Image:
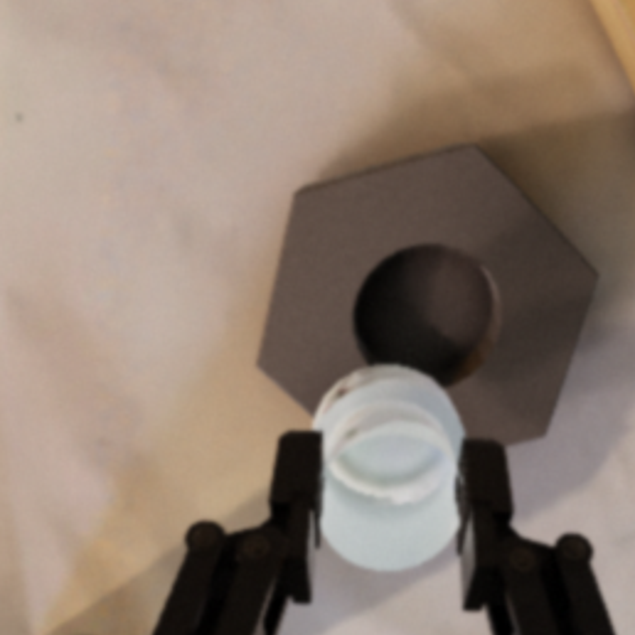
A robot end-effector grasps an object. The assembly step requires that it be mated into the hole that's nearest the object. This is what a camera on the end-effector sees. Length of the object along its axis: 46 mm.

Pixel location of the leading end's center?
(385, 435)

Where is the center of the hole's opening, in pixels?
(427, 319)

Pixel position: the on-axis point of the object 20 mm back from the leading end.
(386, 462)

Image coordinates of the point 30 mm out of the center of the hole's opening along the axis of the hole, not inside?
(437, 346)

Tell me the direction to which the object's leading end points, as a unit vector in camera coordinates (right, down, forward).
[0.06, -0.33, 0.94]

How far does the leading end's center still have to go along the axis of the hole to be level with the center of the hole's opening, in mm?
Can't tell exactly from nearly end-on: about 17 to 40 mm. A look from the side would help.

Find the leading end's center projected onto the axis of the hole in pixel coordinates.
(437, 346)

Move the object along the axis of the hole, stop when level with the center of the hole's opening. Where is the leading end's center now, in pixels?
(382, 397)

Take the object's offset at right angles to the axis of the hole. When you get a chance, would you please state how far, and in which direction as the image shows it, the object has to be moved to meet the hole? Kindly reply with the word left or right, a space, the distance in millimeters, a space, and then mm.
right 16.8 mm

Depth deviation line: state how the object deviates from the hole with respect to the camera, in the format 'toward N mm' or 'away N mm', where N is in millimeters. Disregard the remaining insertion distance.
away 20.6 mm

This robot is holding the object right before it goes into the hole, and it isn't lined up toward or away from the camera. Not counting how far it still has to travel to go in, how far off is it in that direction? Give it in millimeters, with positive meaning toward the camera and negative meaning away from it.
-20.6 mm

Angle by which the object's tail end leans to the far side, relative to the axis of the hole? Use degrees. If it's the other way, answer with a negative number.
-3
